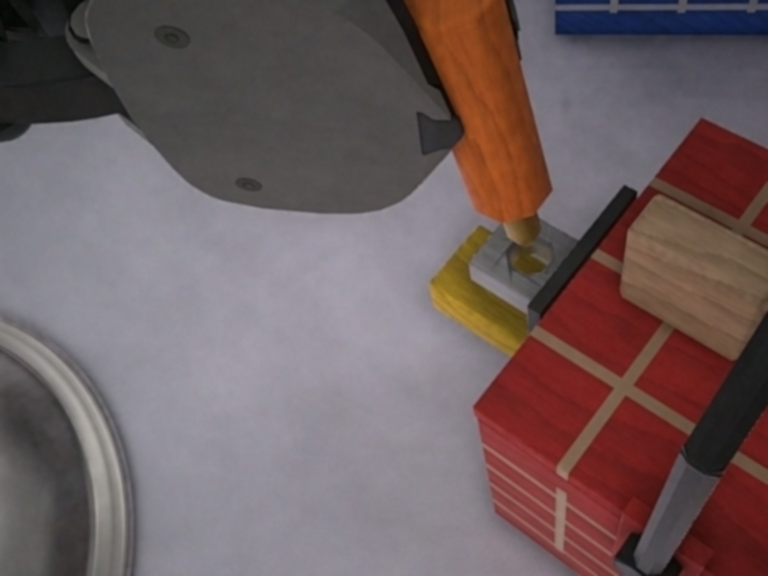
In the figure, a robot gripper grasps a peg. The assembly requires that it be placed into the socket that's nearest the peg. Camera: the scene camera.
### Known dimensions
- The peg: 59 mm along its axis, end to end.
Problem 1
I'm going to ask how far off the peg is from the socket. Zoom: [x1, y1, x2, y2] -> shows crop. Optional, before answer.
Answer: [330, 140, 600, 410]
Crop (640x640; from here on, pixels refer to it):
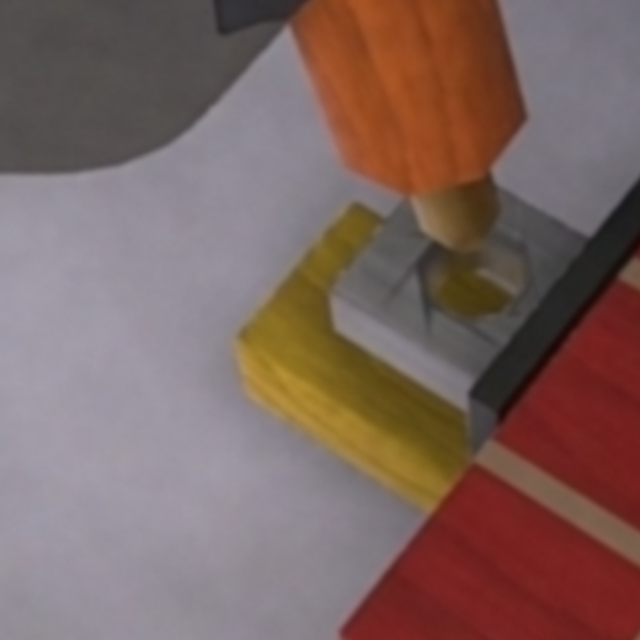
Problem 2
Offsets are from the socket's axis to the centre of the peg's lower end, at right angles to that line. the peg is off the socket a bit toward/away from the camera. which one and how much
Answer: toward, 3.6 mm
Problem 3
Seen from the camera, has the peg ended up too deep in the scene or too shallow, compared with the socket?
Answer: Too shallow
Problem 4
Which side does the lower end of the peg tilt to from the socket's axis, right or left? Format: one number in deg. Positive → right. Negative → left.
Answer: 9
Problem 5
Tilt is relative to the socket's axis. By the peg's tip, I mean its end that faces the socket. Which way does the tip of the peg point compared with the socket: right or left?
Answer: Right
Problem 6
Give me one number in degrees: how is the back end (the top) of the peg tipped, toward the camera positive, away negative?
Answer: -2°
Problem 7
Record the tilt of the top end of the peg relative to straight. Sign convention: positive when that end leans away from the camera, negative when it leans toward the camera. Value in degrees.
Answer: 2°
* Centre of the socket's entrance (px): (474, 272)
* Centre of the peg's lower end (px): (468, 235)
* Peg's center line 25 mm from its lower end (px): (403, 34)
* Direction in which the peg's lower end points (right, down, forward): [0.30, 0.49, 0.82]
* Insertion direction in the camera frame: [0.15, 0.47, 0.87]
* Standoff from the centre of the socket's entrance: 11.8 mm
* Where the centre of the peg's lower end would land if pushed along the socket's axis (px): (470, 311)
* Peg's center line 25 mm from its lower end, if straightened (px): (460, 38)
